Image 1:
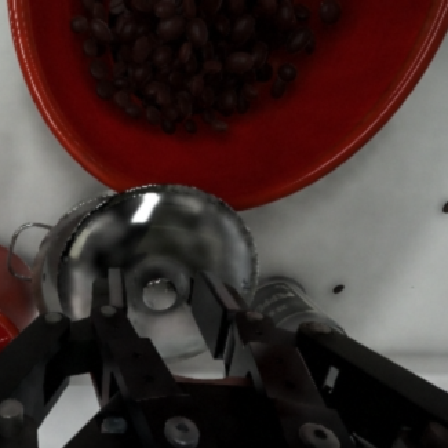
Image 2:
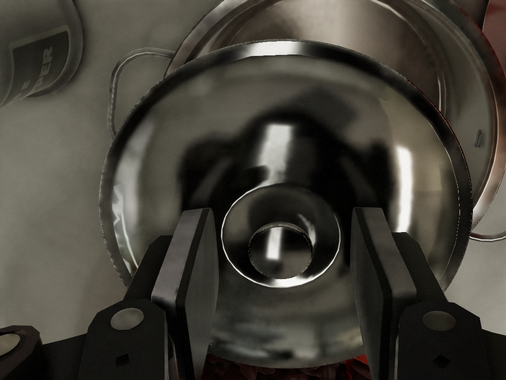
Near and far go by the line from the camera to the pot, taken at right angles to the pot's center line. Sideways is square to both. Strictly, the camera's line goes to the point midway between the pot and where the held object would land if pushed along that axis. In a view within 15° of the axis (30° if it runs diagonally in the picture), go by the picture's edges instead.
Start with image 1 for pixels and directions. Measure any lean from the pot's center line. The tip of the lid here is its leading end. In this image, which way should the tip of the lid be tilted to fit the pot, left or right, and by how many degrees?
Left, 1.5 degrees
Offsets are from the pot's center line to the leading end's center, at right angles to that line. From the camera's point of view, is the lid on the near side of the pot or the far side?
The near side.
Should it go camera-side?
No.
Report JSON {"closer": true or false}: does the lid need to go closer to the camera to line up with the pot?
{"closer": false}
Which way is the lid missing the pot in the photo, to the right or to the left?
It's missing it to the right.
